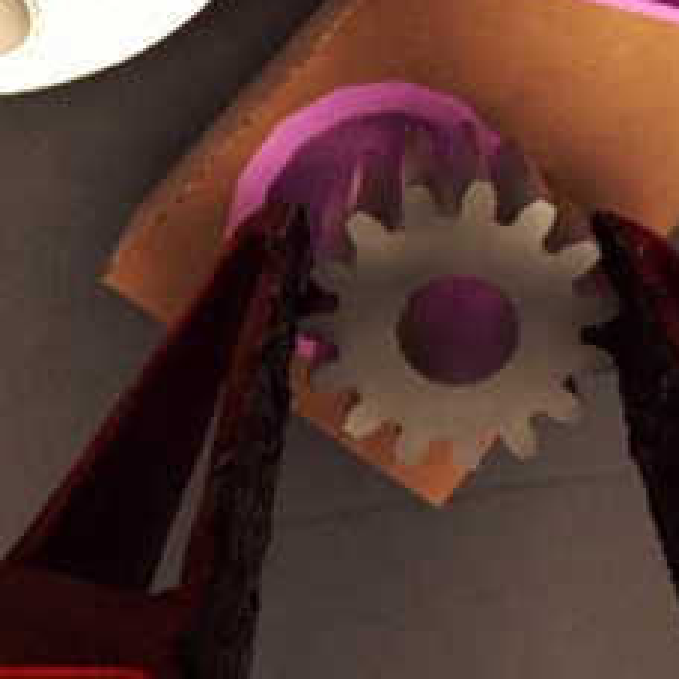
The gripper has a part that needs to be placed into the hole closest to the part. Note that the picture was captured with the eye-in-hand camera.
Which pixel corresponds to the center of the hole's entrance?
[382, 229]
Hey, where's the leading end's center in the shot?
[447, 241]
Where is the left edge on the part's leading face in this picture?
[320, 239]
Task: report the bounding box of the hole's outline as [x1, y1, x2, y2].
[257, 111, 494, 342]
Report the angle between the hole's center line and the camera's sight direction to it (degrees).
25
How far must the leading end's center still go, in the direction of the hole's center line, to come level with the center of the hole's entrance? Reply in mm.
16.4 mm
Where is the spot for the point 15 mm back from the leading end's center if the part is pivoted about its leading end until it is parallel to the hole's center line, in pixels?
[478, 282]
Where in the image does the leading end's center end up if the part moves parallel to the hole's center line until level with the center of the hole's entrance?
[421, 206]
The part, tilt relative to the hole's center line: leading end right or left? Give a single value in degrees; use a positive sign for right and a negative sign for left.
14
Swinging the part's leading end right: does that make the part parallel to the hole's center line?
No
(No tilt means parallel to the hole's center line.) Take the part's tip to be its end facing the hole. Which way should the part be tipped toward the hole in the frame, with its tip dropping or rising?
dropping
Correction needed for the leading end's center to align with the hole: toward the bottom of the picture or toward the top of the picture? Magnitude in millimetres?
3.8 mm down
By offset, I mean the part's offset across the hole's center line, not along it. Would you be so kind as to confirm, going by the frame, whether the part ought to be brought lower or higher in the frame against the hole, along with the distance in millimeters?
Lower, 3.8 mm
